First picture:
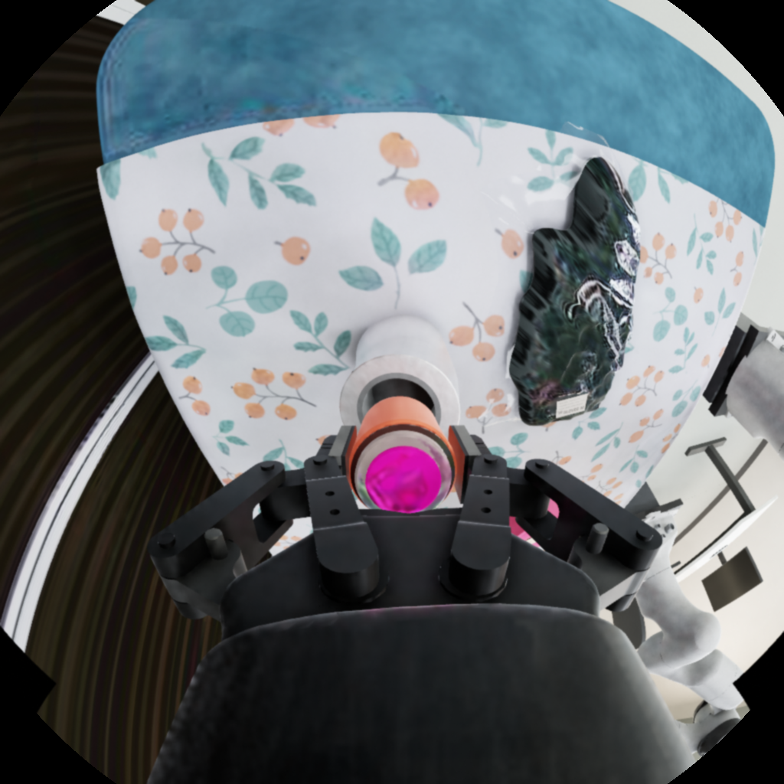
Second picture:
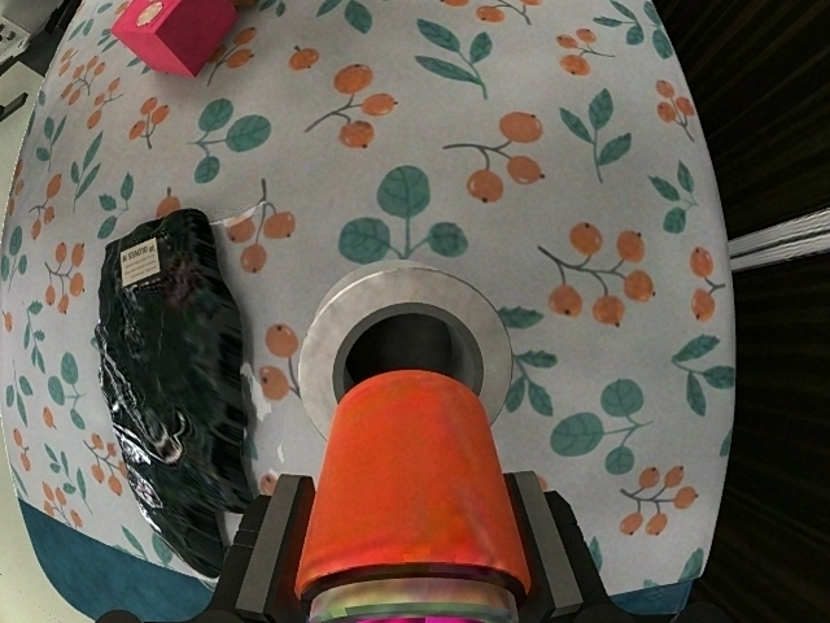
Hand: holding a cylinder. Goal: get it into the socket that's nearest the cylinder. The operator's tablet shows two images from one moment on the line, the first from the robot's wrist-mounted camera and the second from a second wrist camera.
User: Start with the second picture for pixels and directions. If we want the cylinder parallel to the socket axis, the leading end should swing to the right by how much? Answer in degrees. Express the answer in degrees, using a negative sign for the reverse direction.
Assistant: -12
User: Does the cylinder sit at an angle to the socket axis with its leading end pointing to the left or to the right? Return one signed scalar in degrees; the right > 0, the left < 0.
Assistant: 12
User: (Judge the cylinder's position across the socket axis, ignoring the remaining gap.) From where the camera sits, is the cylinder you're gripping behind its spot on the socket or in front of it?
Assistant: Behind
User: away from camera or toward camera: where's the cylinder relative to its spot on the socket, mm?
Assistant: away from camera, 1.6 mm
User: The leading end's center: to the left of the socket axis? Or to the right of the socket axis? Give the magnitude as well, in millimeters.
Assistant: left, 5.6 mm
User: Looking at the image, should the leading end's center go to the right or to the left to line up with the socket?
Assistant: right
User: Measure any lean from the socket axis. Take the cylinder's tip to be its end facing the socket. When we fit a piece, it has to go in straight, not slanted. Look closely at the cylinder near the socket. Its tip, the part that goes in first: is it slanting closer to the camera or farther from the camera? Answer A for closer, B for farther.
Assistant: A
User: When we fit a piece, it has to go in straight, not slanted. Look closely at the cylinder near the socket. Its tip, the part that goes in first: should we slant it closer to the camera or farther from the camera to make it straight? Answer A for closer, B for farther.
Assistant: B
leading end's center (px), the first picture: (399, 435)
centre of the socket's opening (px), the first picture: (398, 413)
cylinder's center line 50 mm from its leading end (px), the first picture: (401, 473)
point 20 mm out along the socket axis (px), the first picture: (394, 429)
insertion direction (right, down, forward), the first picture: [0.15, -0.41, 0.90]
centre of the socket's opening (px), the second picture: (410, 379)
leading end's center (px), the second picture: (410, 432)
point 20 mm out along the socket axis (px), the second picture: (420, 403)
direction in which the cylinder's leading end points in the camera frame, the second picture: [-0.03, -0.43, 0.90]
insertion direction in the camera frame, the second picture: [-0.16, -0.20, 0.97]
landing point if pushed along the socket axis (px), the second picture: (396, 388)
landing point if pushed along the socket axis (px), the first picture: (406, 409)
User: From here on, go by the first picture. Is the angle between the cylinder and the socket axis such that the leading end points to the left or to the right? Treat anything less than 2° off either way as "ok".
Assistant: left
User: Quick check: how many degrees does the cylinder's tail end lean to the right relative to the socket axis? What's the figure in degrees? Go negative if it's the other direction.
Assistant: 5
